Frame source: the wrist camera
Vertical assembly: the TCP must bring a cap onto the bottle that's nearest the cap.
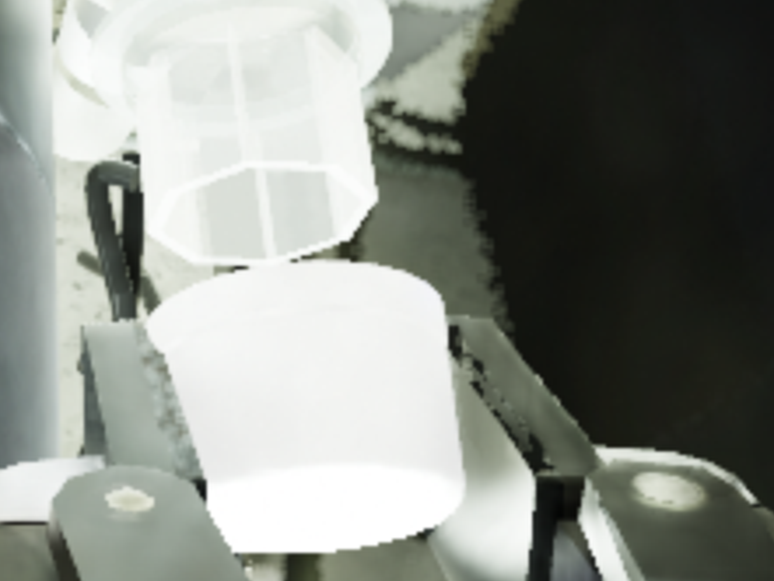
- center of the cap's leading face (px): (291, 322)
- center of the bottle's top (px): (260, 216)
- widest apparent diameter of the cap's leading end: 299 px
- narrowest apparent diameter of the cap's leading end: 113 px
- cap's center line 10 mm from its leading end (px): (301, 417)
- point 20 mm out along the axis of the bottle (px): (283, 394)
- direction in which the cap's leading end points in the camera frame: [-0.02, -0.90, 0.43]
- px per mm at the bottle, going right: 9.7
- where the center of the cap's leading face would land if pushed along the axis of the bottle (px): (275, 202)
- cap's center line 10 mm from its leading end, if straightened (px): (304, 416)
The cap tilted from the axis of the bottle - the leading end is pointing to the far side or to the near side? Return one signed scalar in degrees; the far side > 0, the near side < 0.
-1.3
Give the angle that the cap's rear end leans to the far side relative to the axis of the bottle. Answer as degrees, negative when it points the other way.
1.3
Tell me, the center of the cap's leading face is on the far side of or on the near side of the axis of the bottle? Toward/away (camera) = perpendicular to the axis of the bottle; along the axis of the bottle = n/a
near side
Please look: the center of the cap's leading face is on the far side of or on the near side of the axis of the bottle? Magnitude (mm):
near side, 3 mm
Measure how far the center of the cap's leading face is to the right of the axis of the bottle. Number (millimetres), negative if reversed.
2
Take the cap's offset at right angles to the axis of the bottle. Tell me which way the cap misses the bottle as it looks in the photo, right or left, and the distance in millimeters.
Right, 2 millimeters
